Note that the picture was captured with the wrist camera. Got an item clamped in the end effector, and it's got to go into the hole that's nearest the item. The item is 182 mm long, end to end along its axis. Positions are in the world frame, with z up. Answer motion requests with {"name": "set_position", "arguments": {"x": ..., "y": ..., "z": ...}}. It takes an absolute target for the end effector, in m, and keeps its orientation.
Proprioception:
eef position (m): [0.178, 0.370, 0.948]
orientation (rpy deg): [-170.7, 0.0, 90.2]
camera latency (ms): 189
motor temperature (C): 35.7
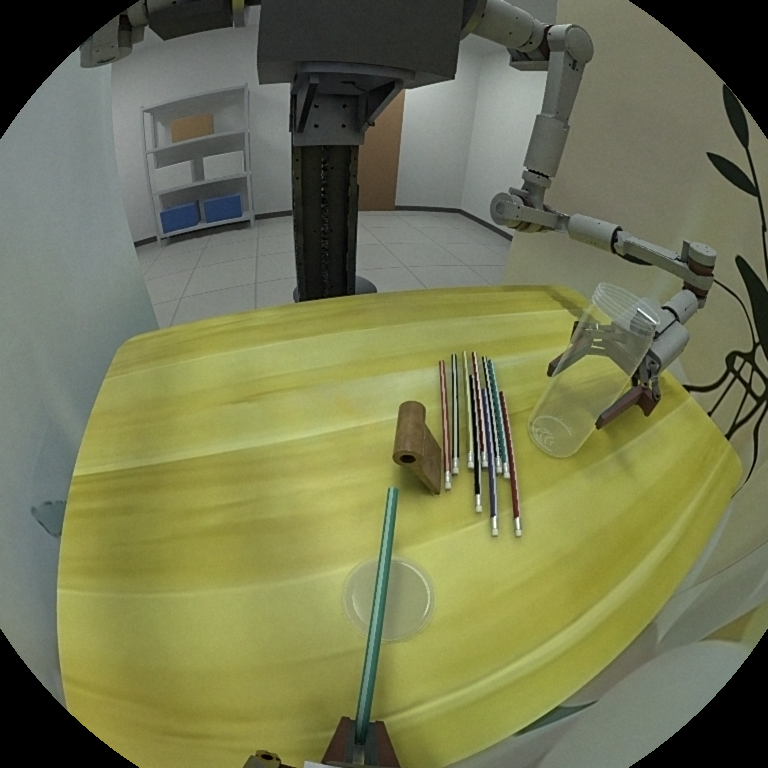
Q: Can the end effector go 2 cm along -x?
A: {"name": "set_position", "arguments": {"x": 0.158, "y": 0.370, "z": 0.948}}
